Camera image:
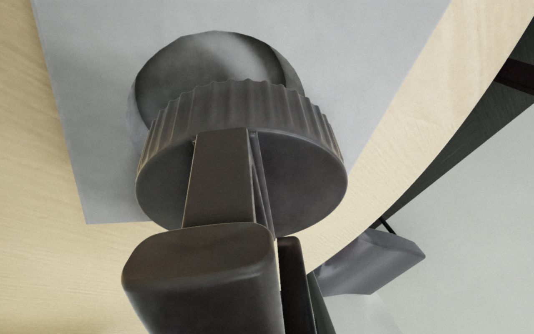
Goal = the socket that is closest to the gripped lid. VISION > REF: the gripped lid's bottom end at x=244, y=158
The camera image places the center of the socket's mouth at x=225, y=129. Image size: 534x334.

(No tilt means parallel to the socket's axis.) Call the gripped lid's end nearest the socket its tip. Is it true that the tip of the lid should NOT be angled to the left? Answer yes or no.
no

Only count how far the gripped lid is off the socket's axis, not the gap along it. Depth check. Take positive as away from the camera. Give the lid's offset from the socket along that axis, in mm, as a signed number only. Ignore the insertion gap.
+7.0

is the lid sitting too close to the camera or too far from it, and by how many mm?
too far from the camera, 7.0 mm

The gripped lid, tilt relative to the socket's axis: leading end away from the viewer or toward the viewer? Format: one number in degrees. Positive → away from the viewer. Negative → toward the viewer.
-9

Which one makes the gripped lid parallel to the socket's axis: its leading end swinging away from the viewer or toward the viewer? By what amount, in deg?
9° away

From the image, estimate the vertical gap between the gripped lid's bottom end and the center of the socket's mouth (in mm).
13.3

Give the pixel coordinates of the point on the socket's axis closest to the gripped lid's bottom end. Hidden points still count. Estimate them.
x=231, y=147

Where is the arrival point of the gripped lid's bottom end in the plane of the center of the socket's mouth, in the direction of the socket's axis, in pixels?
x=237, y=140

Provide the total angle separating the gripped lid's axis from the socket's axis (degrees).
16
